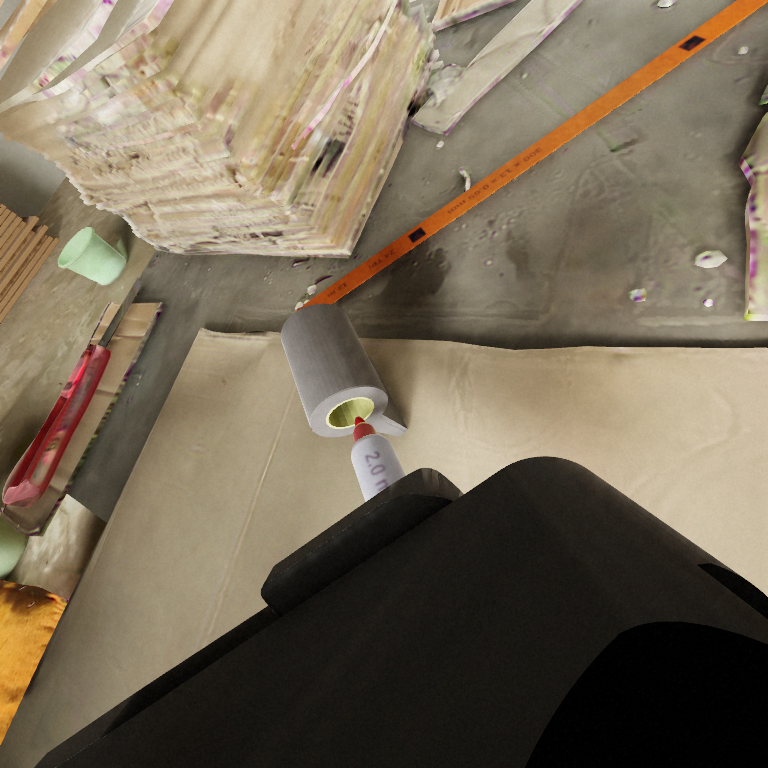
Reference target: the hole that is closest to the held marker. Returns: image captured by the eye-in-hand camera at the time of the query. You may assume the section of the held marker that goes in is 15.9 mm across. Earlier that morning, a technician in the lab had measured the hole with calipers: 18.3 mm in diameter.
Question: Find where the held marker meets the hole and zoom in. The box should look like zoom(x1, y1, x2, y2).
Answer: zoom(290, 380, 440, 530)
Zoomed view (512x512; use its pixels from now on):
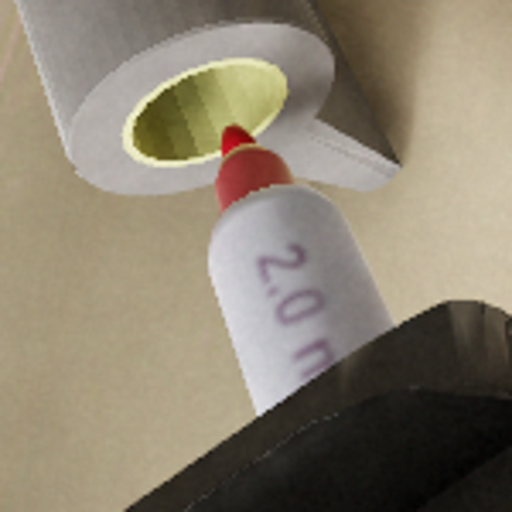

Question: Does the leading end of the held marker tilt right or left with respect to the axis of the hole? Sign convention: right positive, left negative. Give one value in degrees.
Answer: 1.0

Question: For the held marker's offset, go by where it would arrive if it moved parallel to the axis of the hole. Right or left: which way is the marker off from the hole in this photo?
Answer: It's off to the right.

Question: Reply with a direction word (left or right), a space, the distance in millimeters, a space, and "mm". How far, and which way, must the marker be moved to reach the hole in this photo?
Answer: left 2 mm

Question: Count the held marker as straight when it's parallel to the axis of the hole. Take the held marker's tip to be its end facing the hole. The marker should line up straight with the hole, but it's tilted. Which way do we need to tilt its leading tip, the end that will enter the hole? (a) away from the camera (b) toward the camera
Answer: b

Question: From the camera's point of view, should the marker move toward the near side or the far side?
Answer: Toward the near side.

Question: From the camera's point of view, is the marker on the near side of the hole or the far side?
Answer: The far side.
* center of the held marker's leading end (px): (231, 129)
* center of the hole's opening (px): (206, 114)
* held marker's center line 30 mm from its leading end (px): (307, 319)
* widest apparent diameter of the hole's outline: 157 px
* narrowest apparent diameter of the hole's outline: 81 px
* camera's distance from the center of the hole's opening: 15.0 cm
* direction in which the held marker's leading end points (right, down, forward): [-0.32, -0.59, 0.74]

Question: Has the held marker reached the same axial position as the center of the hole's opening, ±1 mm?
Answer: yes
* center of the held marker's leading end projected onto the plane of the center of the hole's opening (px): (230, 127)
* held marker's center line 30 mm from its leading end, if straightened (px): (326, 350)
